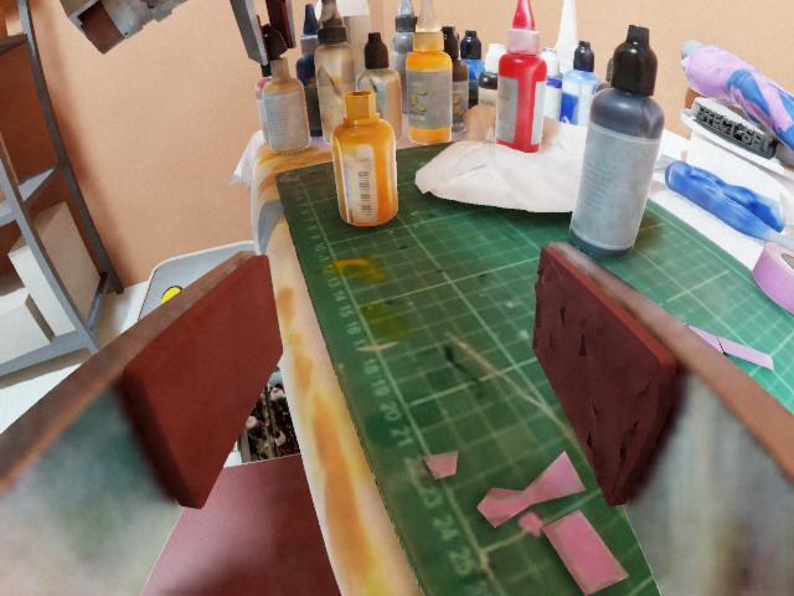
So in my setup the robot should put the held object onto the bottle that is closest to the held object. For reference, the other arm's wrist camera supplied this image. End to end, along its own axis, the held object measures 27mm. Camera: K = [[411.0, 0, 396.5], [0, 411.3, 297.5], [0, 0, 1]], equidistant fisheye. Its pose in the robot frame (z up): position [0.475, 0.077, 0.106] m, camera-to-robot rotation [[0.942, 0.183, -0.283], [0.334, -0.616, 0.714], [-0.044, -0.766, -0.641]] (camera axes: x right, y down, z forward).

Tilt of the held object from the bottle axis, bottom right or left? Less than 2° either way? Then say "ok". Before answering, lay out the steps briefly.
Bottom at [276, 54]
20 mm back along its center line: [266, 33]
If it were straight, that would be at [273, 30]
The difference has a component of 7.4 px left
At about 1.3 px/mm, that's 7.4 / 1.3 = 5.7 mm
Its top leans asin(5.7 / 20) = 17° that way, so its bottom points right
So: right
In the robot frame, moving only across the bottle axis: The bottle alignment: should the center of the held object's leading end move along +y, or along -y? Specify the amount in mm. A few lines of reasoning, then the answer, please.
Move right ≈ 0.8 mm, along [0.81, 0.58, 0.00]
Move to the far side ≈ -0.1 mm, along [-0.58, 0.81, 0.00]
y: 0.8 × 0.58 + -0.1 × 0.81 = 0.4 mm
So: 0.4 mm +y
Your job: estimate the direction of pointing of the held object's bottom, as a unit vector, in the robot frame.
[0.17, 0.25, -0.95]
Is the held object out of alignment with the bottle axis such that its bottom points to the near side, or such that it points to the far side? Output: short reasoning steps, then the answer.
If it were straight, the held object would be seen about 86° from end-on
It's seen about 80° from end-on
Its top leans 86 - 80 = 6° to the near side, so its bottom points to the far side
So: far side
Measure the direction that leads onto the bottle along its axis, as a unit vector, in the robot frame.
[0.00, 0.00, -1.00]
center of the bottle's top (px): [278, 58]
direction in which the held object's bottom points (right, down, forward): [0.29, 0.61, 0.74]
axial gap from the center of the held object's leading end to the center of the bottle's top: 3.6 mm
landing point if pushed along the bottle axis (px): [277, 59]
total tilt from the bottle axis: 18°
